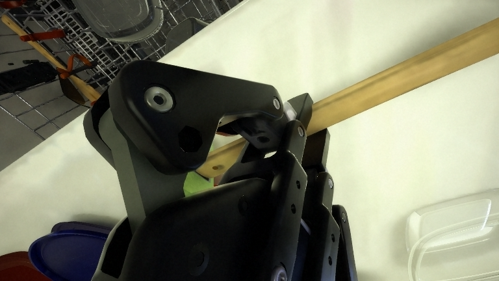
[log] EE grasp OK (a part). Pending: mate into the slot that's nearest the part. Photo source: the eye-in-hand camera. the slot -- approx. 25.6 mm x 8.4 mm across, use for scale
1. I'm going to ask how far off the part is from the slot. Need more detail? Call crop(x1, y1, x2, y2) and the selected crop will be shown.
crop(170, 120, 270, 220)
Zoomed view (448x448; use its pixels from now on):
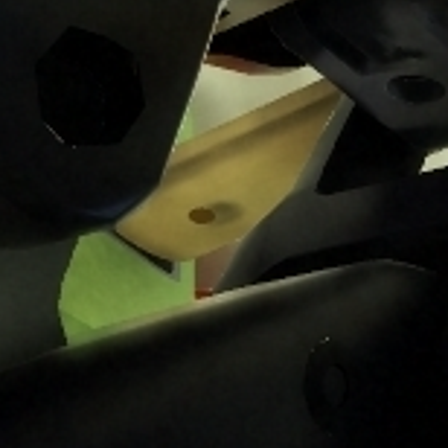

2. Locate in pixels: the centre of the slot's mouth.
(131, 228)

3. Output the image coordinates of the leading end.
(133, 228)

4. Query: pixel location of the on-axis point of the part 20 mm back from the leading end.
(221, 188)

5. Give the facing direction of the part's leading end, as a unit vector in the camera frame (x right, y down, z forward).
[-0.84, 0.40, 0.36]

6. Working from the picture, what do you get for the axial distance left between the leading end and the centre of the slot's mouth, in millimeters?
4

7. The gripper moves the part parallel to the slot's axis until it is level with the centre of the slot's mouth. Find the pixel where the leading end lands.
(114, 237)

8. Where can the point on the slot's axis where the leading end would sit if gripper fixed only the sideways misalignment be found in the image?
(149, 219)

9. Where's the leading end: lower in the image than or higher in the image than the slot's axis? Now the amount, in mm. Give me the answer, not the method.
0 mm

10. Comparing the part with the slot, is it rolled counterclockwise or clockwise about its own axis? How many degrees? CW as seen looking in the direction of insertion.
0°

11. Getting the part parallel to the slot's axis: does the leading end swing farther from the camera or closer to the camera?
Closer

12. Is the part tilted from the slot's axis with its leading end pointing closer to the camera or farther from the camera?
Farther

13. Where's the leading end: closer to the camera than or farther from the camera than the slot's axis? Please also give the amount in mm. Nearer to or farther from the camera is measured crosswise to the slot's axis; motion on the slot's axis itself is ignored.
6 mm closer

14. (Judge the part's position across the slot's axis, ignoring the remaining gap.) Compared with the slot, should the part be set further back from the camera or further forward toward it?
Further back

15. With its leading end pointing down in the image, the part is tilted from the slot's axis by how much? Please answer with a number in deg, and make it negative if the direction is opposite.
-2

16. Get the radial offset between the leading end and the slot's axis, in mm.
6
